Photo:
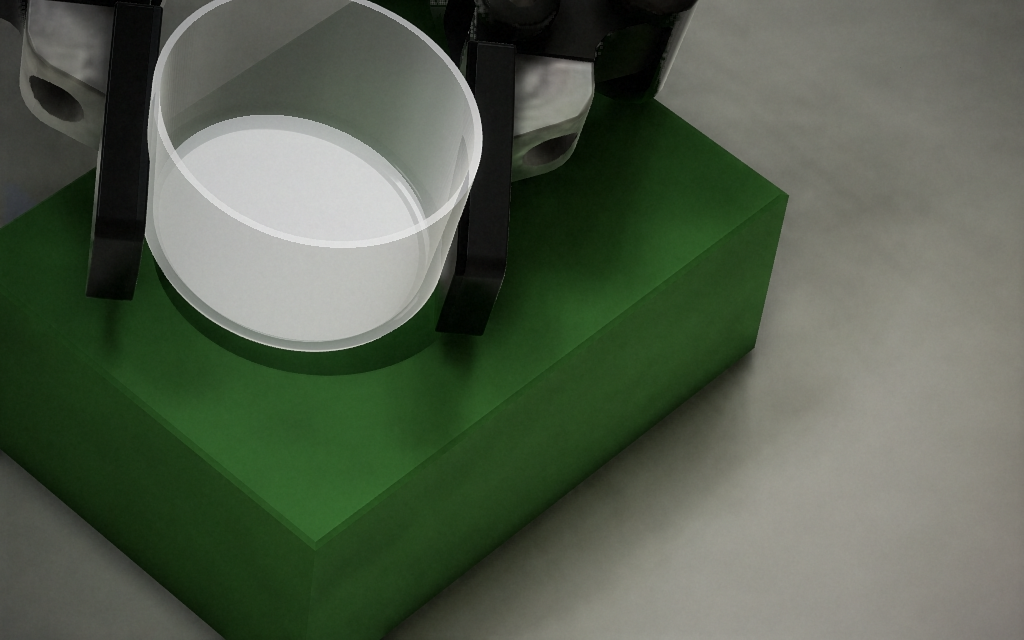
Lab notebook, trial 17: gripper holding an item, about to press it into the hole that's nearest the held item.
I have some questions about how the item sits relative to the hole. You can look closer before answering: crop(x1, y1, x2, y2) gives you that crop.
crop(10, 0, 590, 580)
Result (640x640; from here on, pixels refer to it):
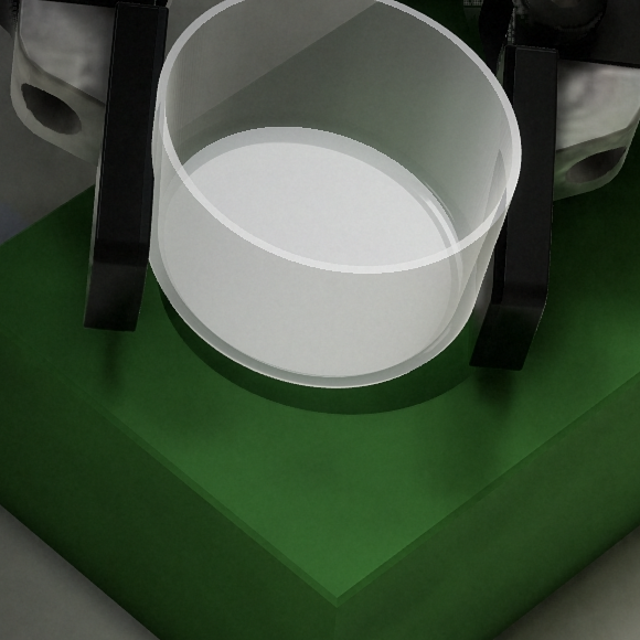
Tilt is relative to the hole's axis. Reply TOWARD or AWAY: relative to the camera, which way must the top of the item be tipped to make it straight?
AWAY
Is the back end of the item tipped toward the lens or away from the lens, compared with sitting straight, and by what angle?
Toward the lens, 5°
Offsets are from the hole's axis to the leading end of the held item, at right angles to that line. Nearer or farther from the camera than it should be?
nearer
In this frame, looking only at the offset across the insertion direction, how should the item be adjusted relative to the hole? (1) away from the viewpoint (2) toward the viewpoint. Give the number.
1
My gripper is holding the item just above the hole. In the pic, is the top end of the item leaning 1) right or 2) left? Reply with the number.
1
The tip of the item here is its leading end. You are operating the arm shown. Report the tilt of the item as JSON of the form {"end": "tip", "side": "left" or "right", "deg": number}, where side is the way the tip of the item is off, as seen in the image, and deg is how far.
{"end": "tip", "side": "left", "deg": 5}
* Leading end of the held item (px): (309, 259)
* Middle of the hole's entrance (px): (331, 282)
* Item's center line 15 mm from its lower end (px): (325, 186)
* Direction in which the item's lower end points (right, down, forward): [-0.18, 0.59, 0.79]
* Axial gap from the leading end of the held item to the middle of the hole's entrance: 10.6 mm
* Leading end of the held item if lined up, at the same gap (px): (337, 226)
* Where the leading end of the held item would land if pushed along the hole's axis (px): (304, 314)
